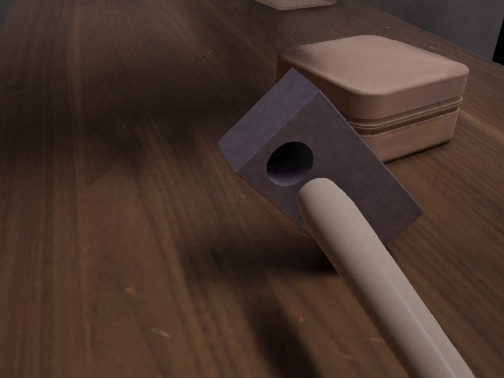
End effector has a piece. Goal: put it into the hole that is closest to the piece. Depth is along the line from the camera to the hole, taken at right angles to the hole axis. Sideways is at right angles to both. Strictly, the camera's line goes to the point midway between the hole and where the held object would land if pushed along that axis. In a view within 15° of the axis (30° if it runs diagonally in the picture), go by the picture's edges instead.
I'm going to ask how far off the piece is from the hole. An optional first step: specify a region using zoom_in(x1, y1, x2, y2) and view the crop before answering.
zoom_in(180, 120, 430, 370)
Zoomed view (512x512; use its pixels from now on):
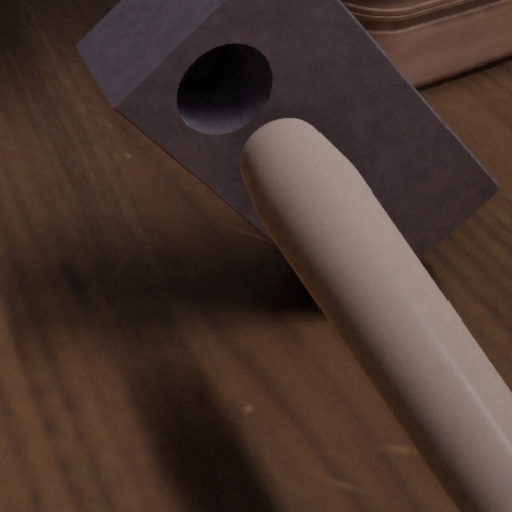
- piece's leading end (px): (273, 144)
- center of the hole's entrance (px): (225, 90)
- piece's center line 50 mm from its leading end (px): (428, 370)
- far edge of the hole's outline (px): (250, 121)
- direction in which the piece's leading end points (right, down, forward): [-0.33, -0.60, 0.73]
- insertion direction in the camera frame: [-0.32, -0.51, 0.80]
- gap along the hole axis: 14.4 mm
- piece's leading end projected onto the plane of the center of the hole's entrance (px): (239, 103)
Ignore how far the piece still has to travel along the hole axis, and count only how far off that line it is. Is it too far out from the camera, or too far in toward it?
Too far out from the camera, 4.4 mm.
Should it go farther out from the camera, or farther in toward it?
Farther in toward the camera, 4.4 mm.
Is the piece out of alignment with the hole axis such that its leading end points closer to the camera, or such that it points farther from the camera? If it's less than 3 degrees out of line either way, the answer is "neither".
closer
